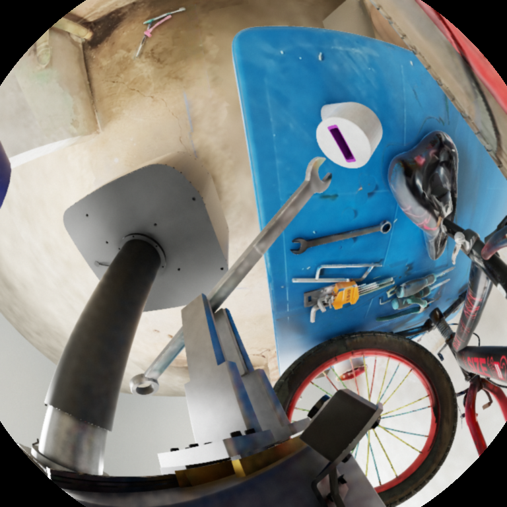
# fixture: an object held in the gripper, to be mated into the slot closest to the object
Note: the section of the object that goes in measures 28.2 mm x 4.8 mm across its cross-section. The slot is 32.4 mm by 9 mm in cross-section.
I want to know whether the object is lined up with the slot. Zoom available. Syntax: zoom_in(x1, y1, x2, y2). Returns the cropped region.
zoom_in(210, 70, 400, 260)
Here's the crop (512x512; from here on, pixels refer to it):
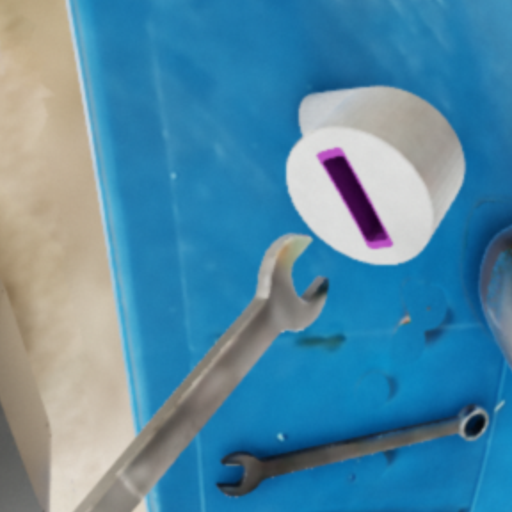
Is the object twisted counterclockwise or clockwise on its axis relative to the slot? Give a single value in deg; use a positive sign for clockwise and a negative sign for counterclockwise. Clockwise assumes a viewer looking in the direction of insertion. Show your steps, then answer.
Across its leading end, its midline runs from (305, 232) to (325, 282)
Matched to the slot, that would run from (299, 232) to (330, 283)
So it's rolled about 12° clockwise
So: +12
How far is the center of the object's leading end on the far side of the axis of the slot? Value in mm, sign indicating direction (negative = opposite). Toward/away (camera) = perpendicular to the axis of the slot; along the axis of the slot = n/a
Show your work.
Leading end at (315, 258), slot at (356, 200)
Gap along the axis ≈ 29.7 mm
Pushed straight in, it lands at (355, 208)
Its miss has a component of 6.9 px farther from the camera
Scale that way ≈ 2.18 px/mm
Offset = 6.9 / 2.18 = 3.2 mm
So: +3.2
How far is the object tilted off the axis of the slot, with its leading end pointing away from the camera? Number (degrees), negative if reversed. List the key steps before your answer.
Leading end at (315, 258)
50 mm back along its center line: (219, 373)
If it were straight, that would be at (224, 370)
The difference has a component of 5.2 px farther from the camera
At about 1.73 px/mm, that's 5.2 / 1.73 = 3.0 mm
Its back end leans asin(3.0 / 50) = 3° that way, so its leading end points closer to the camera
So: -3
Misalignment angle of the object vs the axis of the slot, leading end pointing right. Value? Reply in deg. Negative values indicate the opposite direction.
+1
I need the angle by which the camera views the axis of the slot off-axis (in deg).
41°
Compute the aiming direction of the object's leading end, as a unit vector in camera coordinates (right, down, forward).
[0.64, -0.76, 0.13]
